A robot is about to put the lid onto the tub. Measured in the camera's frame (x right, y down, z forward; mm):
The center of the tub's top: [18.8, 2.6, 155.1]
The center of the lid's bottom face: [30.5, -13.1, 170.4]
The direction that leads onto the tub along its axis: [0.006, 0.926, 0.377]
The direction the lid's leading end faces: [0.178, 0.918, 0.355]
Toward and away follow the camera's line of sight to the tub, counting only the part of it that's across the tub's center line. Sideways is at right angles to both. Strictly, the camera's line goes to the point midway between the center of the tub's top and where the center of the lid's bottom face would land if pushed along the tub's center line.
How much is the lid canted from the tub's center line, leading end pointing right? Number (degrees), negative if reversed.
10
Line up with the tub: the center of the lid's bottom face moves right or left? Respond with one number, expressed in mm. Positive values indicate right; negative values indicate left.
-8.4
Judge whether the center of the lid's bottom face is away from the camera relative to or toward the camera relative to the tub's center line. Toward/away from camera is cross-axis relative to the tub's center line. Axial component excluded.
away
